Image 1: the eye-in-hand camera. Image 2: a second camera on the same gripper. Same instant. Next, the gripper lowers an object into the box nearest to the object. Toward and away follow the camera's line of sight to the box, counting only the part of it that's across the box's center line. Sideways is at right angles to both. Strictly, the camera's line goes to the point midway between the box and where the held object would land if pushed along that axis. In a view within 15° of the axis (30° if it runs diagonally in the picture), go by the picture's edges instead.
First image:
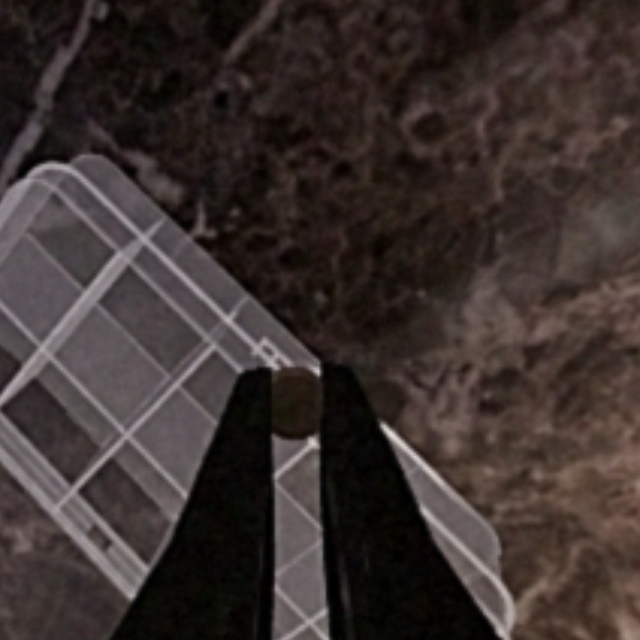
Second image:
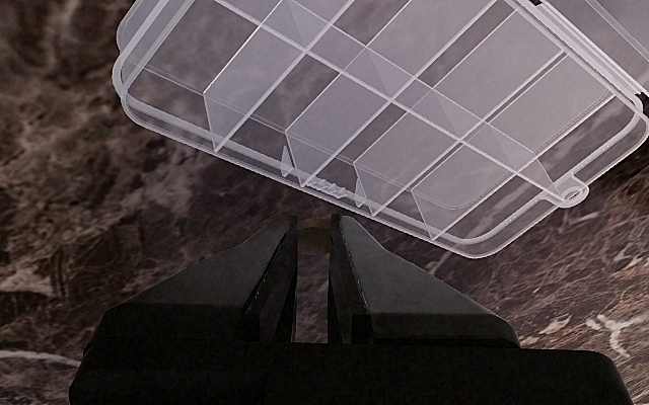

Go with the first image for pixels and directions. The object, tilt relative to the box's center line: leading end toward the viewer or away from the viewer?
away

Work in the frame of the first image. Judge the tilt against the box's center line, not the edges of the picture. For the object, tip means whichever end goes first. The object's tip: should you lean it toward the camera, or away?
toward

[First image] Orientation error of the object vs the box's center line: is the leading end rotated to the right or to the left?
left

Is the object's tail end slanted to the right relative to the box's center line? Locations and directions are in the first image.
yes

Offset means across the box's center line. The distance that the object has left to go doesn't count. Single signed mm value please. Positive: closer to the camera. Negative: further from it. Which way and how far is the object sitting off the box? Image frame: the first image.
21

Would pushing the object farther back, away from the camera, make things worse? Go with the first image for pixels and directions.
No

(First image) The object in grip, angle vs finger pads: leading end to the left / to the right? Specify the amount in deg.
0°
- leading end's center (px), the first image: [294, 392]
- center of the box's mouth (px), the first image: [215, 438]
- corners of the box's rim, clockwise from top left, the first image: [214, 347], [311, 442], [215, 524], [129, 435]
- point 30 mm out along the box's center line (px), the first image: [136, 588]
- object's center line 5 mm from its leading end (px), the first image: [294, 411]
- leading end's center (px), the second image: [315, 227]
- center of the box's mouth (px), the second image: [380, 164]
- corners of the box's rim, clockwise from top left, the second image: [303, 187], [391, 102], [457, 141], [372, 215]
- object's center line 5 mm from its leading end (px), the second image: [314, 244]
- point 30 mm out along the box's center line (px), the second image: [423, 264]
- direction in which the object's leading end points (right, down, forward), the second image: [0.02, -0.78, 0.62]
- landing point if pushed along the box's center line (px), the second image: [312, 217]
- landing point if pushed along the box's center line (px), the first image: [298, 380]

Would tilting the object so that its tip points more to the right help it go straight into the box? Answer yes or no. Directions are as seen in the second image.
no

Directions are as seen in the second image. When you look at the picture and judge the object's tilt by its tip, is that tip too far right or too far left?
The tip is too far right.

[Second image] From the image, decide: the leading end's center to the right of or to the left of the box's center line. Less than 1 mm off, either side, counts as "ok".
left

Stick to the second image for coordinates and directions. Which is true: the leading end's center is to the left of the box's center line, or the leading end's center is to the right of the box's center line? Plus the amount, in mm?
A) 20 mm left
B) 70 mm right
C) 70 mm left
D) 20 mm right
A
